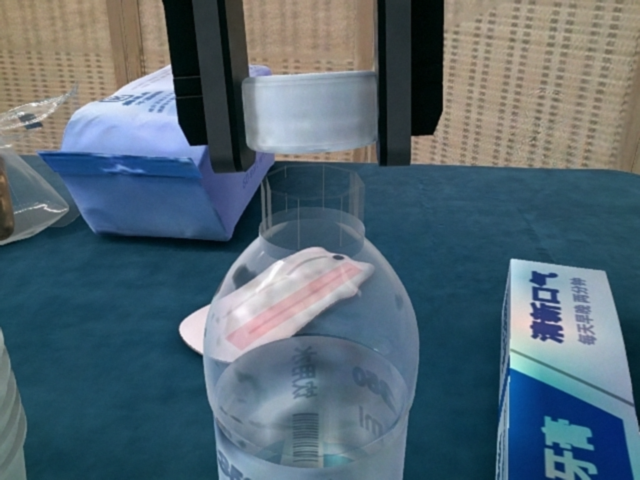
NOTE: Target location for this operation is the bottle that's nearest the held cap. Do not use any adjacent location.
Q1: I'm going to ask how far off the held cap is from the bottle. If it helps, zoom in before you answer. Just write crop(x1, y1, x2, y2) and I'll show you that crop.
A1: crop(180, 20, 390, 230)
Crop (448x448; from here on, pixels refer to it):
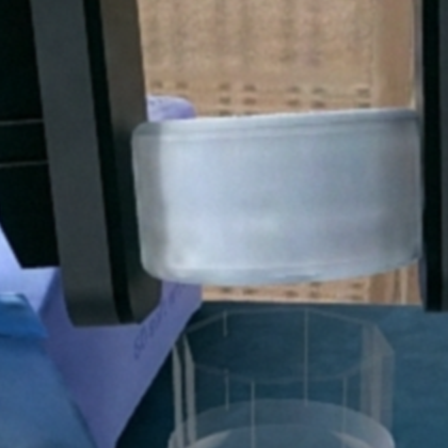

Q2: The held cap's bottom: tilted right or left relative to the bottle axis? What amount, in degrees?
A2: Right, 3°

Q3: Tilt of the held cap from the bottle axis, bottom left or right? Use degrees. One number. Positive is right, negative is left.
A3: 3

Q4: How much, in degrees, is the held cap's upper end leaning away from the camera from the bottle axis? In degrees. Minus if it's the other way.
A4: 11
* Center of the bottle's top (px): x=281, y=342
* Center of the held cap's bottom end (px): x=284, y=267
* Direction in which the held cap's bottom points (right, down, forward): [0.05, 0.96, 0.27]
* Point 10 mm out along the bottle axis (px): x=281, y=255
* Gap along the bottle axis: 0.009 m
